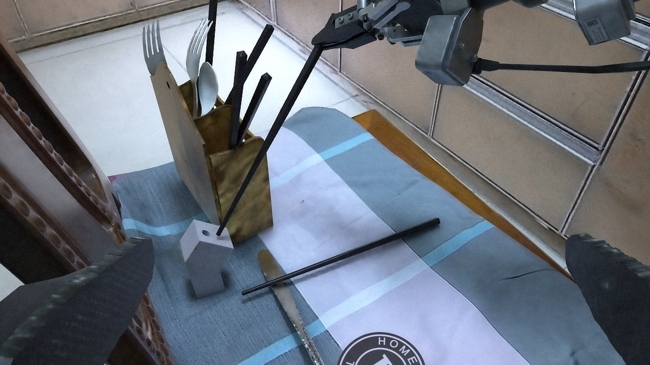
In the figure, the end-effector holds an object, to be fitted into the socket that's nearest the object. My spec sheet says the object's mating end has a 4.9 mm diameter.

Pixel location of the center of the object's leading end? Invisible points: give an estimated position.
[217, 235]

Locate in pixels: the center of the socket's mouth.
[206, 233]

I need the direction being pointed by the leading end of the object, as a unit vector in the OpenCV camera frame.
[-0.49, 0.86, 0.17]

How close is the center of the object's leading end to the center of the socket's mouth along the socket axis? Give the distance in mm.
3.8 mm

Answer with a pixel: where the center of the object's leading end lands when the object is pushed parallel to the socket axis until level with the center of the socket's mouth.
[215, 237]

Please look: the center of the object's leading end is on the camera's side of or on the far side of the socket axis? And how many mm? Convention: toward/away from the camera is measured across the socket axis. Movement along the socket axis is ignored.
far side, 2.3 mm

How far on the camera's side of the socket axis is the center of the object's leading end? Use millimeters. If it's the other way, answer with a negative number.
-2.3

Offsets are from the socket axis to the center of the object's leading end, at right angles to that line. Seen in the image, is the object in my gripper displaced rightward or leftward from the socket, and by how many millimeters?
Rightward, 10.7 mm

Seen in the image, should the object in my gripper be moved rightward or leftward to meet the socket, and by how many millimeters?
Leftward, 10.7 mm

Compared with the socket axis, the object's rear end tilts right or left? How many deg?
left, 5°

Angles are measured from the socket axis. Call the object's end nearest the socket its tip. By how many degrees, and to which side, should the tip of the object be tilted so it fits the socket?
5° to the left

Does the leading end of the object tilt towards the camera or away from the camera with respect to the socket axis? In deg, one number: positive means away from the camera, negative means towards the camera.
-11
